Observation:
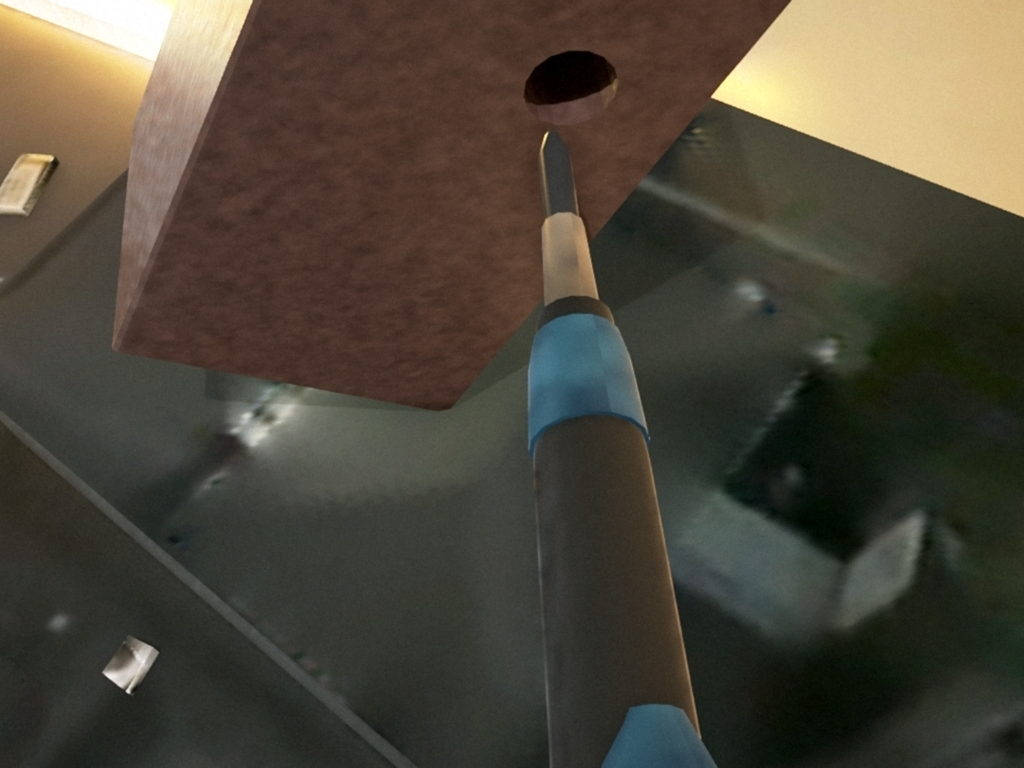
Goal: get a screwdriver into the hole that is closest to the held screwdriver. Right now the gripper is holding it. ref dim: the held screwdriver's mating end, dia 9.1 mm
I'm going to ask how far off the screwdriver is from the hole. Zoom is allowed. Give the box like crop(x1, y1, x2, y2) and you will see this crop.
crop(280, 20, 700, 440)
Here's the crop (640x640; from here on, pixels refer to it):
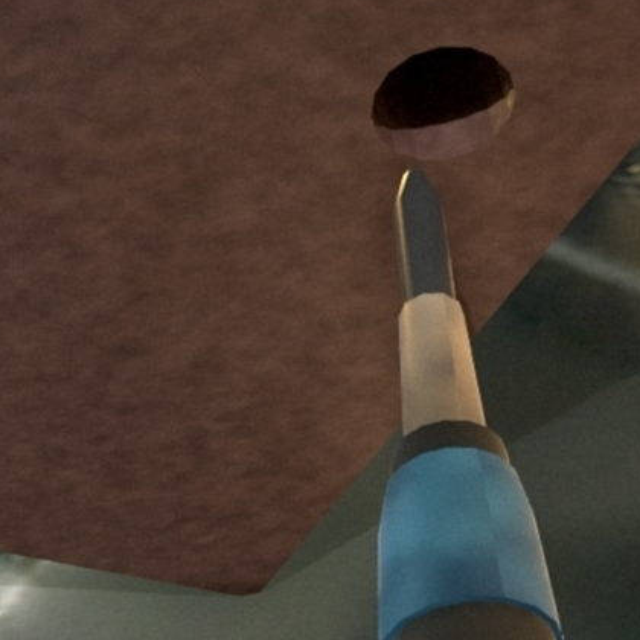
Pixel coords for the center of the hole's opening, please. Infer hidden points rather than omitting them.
(443,105)
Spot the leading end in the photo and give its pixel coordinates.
(414,176)
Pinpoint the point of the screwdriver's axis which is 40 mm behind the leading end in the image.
(461,575)
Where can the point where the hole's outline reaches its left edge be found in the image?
(372,122)
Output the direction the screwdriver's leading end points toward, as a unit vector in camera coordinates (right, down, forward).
[-0.05, -0.78, 0.62]
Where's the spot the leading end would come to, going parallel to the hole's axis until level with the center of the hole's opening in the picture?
(403,127)
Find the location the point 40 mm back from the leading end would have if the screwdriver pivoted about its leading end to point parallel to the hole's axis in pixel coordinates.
(503,597)
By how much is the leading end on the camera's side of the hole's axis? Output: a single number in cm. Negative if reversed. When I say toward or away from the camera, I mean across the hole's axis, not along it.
-0.12
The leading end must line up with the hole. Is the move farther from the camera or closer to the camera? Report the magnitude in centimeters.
closer, 0.12 cm
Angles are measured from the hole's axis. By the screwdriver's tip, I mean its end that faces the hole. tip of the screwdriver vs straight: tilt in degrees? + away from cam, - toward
+5°
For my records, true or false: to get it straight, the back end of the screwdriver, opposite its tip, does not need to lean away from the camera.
False
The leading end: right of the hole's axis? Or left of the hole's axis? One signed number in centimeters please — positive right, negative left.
-0.35
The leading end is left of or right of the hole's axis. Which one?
left
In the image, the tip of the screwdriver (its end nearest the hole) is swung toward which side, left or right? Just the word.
right
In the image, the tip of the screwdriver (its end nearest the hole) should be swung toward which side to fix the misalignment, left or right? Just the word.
left
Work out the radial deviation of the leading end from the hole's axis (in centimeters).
0.37 cm
